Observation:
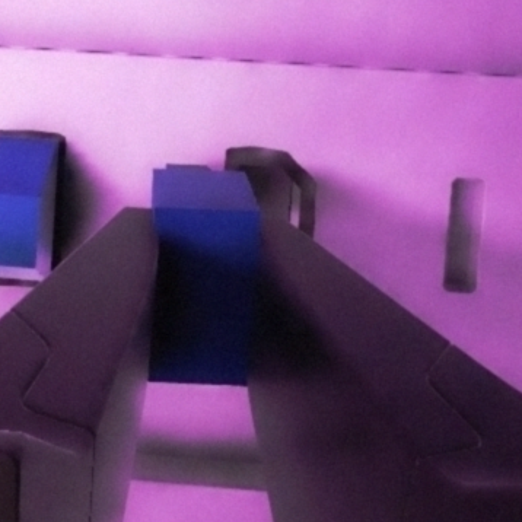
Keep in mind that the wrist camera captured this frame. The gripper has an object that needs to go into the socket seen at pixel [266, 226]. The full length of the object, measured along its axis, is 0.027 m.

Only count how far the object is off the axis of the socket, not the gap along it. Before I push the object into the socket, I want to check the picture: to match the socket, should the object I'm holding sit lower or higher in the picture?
lower
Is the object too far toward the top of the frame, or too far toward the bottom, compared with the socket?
Too far toward the top
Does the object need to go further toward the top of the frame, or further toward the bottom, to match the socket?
Further toward the bottom
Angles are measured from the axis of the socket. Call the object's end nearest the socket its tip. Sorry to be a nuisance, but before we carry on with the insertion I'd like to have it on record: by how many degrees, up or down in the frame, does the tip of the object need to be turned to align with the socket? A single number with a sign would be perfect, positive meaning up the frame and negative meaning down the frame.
-7°
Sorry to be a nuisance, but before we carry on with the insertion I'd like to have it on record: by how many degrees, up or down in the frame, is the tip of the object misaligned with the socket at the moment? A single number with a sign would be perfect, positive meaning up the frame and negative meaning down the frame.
+7°
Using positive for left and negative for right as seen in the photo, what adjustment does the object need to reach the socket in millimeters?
-11.5 mm
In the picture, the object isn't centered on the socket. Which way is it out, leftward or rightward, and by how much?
Leftward, 11.5 mm
